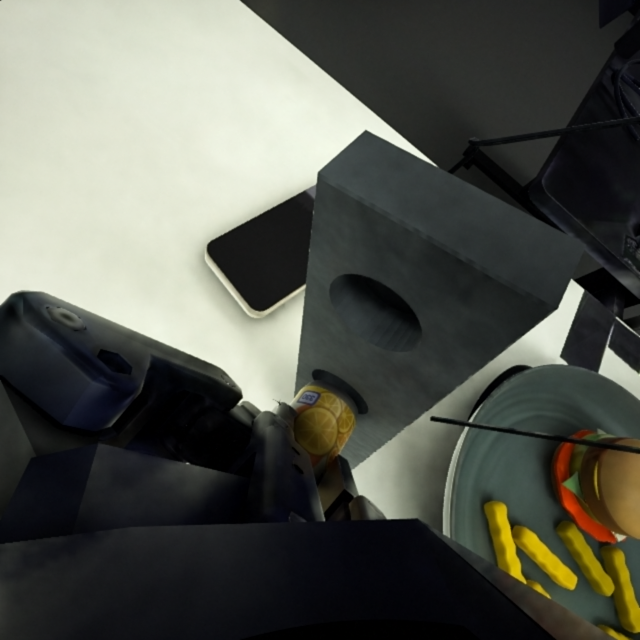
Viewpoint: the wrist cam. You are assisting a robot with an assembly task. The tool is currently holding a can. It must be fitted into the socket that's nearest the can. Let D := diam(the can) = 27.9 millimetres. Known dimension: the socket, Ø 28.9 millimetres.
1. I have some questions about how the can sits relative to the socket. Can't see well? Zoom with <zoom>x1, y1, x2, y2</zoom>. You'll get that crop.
<zoom>280, 330, 400, 450</zoom>
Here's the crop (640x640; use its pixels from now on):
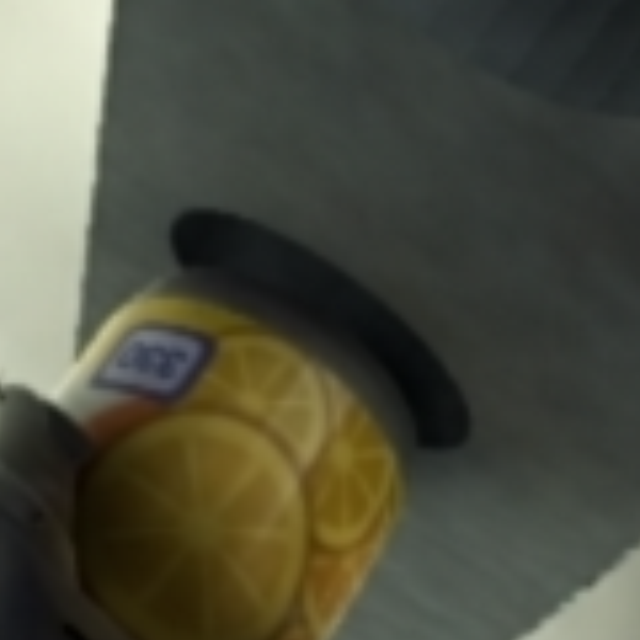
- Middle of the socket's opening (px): (315, 332)
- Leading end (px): (275, 385)
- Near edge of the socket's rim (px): (354, 278)
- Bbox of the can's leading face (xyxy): [137, 262, 421, 499]
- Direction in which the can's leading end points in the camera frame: [0.50, -0.57, 0.65]
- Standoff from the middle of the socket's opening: 3 mm
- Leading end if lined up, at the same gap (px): (291, 366)
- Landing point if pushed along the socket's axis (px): (298, 352)
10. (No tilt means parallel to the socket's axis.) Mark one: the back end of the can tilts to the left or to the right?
right
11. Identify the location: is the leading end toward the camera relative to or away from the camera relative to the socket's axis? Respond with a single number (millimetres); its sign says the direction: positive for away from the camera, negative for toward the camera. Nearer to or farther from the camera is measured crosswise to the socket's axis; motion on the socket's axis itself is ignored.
7
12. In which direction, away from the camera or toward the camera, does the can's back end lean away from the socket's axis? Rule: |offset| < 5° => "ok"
Toward
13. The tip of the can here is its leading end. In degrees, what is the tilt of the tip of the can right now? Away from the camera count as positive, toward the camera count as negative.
+14°
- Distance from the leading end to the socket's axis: 7 mm
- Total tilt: 14°
